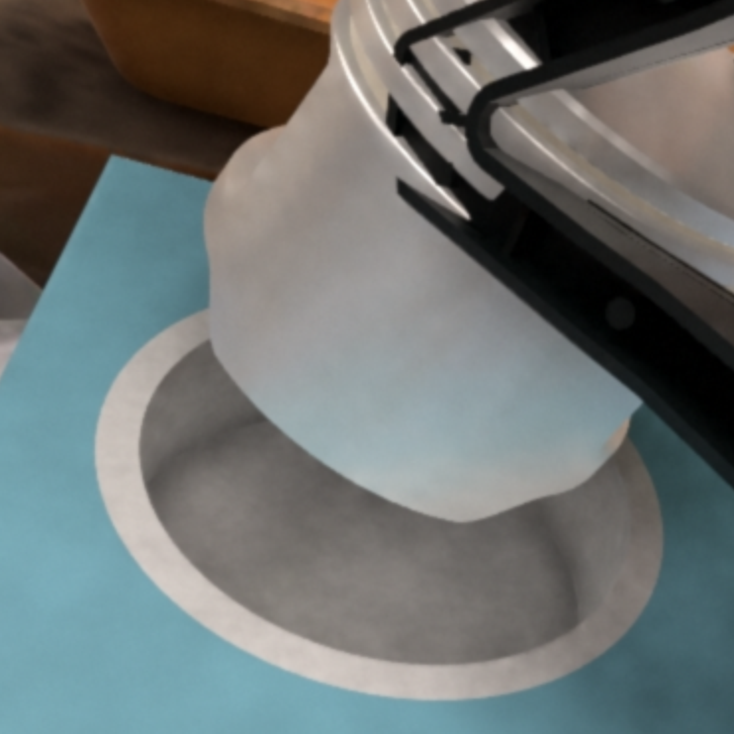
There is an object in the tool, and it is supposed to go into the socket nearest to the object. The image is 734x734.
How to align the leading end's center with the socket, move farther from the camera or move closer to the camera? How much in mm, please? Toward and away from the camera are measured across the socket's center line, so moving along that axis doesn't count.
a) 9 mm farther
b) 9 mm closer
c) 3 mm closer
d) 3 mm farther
b
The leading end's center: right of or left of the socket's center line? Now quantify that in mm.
left, 5 mm
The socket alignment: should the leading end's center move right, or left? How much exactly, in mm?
right, 5 mm
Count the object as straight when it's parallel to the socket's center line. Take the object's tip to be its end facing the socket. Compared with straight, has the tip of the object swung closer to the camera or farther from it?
closer
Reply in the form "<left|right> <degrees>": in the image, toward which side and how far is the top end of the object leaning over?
right 17
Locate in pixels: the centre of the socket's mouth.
(402, 465)
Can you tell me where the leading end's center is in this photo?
(402, 342)
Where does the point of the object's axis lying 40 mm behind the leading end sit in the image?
(607, 90)
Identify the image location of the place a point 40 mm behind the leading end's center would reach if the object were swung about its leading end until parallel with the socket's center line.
(505, 44)
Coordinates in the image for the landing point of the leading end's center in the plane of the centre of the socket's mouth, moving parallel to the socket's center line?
(381, 405)
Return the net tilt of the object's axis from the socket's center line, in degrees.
17 degrees
